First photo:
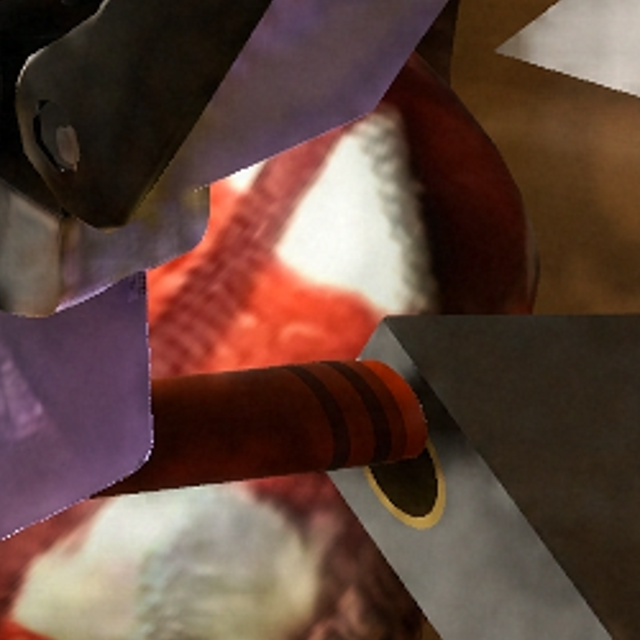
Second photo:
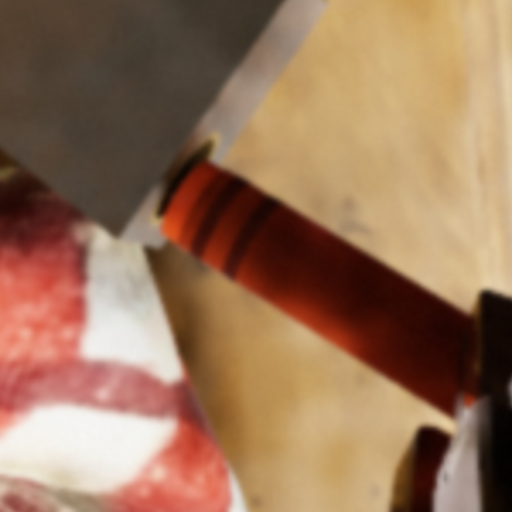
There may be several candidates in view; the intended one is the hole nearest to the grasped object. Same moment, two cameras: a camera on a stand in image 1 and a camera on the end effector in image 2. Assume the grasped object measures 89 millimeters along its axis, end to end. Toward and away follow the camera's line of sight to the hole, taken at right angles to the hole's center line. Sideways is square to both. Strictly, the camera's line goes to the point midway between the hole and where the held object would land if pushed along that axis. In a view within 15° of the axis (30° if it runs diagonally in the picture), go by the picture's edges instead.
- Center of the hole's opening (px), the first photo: x=398, y=460
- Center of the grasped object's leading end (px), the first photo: x=393, y=408
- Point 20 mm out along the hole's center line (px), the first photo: x=232, y=465
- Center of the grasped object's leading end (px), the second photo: x=182, y=195
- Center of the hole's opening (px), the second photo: x=185, y=178
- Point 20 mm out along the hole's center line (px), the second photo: x=299, y=264
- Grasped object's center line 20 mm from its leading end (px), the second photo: x=307, y=271
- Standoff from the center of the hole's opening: 2.9 mm
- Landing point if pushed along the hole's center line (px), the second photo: x=166, y=182
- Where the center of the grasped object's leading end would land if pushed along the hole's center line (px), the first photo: x=417, y=407

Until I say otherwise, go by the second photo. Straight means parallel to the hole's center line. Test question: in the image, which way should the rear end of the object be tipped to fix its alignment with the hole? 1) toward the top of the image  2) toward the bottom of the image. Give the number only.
2

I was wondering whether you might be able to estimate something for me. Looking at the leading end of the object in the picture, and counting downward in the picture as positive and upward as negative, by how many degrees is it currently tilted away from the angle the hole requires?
+5°

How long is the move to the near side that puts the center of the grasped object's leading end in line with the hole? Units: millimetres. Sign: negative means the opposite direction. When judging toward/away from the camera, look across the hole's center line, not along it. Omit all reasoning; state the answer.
-5.2

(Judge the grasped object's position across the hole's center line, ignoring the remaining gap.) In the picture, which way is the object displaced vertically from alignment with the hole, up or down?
Down

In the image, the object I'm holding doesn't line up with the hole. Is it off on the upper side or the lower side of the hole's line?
lower
